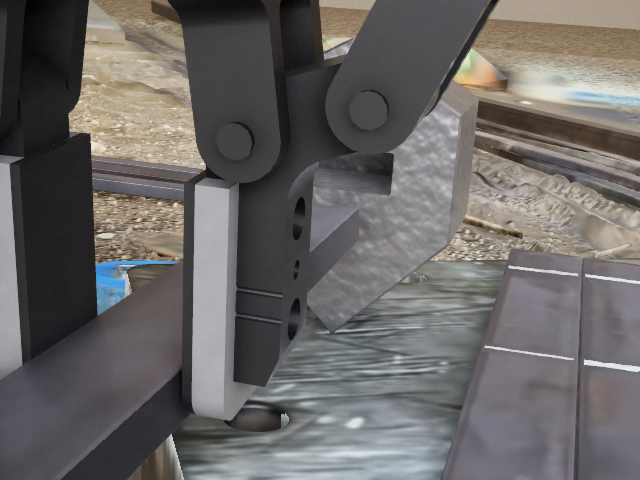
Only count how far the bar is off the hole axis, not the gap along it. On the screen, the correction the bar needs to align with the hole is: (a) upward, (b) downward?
(a) upward
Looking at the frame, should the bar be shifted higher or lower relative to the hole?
Higher
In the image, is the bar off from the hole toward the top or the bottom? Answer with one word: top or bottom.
bottom
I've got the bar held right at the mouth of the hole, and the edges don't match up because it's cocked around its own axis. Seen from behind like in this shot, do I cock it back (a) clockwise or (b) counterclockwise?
a
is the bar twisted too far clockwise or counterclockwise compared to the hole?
counterclockwise
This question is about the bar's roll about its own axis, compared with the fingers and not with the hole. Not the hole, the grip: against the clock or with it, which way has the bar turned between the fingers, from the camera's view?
against
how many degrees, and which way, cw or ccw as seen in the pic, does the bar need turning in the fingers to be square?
5.6° cw
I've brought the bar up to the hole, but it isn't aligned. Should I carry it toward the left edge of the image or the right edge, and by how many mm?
The right edge, 2.8 mm
